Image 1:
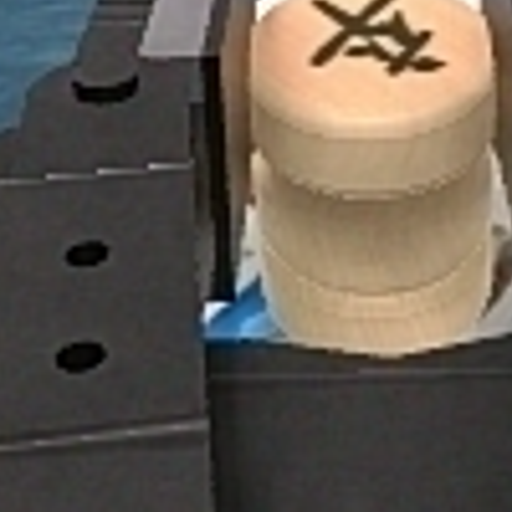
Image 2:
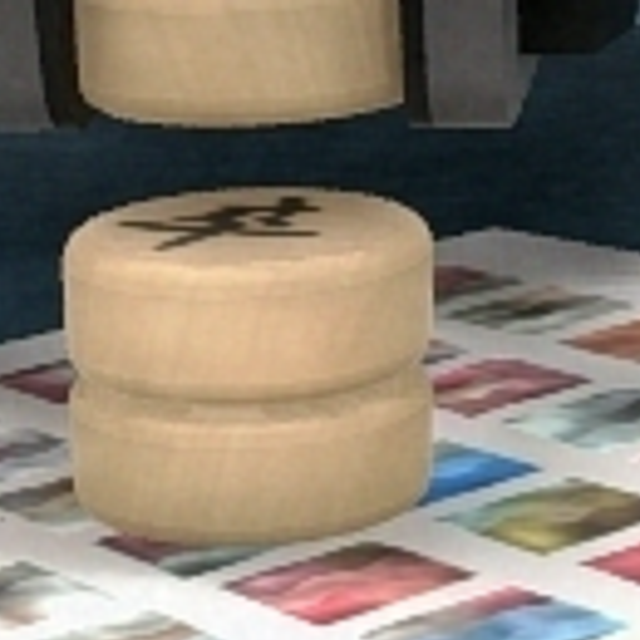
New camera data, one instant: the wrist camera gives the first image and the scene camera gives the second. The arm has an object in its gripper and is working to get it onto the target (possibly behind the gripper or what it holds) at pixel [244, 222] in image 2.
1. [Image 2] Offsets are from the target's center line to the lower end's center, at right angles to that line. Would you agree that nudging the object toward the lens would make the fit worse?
No

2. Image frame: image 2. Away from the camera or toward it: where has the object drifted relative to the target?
Away from it

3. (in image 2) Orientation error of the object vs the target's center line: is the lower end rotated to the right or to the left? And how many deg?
0°

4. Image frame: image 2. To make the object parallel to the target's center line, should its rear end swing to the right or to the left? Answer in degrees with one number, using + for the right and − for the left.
0

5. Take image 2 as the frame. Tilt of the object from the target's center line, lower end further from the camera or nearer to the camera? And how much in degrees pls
0°
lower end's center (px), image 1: x=372, y=120
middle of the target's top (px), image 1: x=372, y=143
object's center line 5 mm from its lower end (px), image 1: x=371, y=79
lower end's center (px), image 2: x=259, y=94
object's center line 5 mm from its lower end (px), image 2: x=257, y=22
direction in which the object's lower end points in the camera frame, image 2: [0.07, 0.92, 0.38]
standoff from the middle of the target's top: 7.7 mm
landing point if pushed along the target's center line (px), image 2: x=262, y=203
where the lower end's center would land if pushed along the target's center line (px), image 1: x=374, y=181
